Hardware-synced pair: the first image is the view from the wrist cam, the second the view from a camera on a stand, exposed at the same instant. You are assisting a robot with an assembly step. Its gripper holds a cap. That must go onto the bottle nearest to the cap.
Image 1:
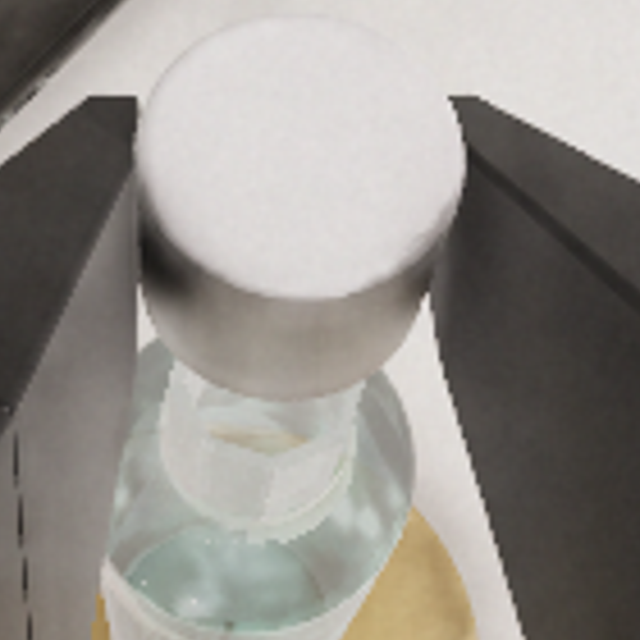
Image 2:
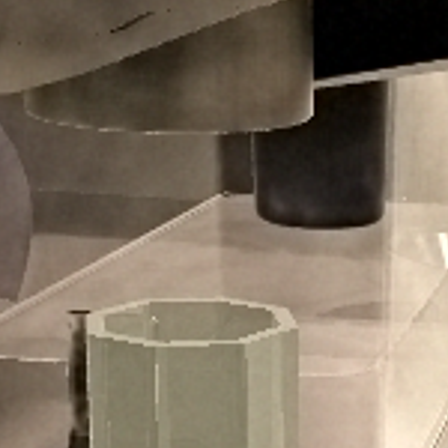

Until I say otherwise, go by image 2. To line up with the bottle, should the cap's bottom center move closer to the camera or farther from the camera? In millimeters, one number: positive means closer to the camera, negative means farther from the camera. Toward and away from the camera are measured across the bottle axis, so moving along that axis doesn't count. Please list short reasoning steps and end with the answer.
Image 2: bottom at x=172, y=113, bottle at x=191, y=320
Image 1: bottom at x=282, y=269, bottle at x=268, y=378
Let g be the gap along the axis, d the offset away from image 2's camera, and s the offset to the right in image 2
s ≈ -1.2 mm
In image 2 it looks 17.2 mm out along the axis: 0.97 g + 0.24 d = 17.2
In image 1 it looks 8.9 mm out along the axis: 0.36 g + 0.91 d - 0.22 s = 8.9
Solving: g = 17.1 mm, d = 2.7 mm
Final answer: +2.7

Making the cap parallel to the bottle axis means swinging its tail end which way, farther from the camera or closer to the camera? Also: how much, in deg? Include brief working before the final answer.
If it were straight, the cap would be seen about 83° from end-on
It's seen about 82° from end-on
Its tail end leans 83 - 82 = 1° closer to the camera, so its bottom points farther from the camera
Final answer: Farther, 1°

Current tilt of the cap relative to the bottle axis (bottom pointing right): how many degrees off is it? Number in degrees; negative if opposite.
0

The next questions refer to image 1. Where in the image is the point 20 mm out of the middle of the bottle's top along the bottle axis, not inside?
x=285, y=288

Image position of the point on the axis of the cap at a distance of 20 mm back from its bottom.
x=300, y=150

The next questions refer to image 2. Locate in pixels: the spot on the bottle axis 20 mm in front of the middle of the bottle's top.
x=186, y=81

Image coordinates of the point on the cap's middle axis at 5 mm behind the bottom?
x=170, y=52

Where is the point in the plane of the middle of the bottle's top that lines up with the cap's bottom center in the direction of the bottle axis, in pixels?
x=177, y=312

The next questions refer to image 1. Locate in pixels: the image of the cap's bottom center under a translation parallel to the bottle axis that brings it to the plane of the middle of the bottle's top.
x=268, y=347

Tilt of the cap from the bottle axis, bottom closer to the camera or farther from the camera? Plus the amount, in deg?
Farther, 1°
